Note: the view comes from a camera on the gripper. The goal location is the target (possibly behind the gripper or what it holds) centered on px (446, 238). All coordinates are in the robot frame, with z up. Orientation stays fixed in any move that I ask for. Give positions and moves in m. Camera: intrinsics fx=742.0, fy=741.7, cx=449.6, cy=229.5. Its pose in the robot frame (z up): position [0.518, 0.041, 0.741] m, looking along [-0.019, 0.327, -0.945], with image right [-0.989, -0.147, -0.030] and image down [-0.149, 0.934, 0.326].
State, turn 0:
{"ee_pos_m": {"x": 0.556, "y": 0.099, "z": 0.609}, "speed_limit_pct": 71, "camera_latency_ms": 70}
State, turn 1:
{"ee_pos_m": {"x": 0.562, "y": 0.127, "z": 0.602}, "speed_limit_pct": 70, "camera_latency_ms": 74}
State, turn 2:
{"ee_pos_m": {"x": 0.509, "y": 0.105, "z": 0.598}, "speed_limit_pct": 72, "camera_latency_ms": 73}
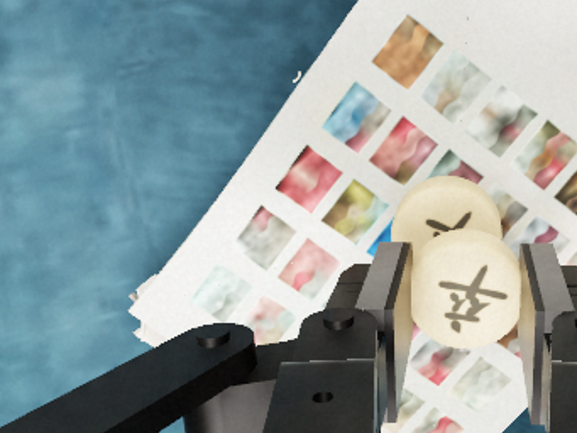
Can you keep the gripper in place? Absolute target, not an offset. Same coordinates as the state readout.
{"x": 0.509, "y": 0.105, "z": 0.598}

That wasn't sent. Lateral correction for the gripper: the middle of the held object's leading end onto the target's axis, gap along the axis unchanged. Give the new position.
{"x": 0.515, "y": 0.098, "z": 0.598}

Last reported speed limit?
72%
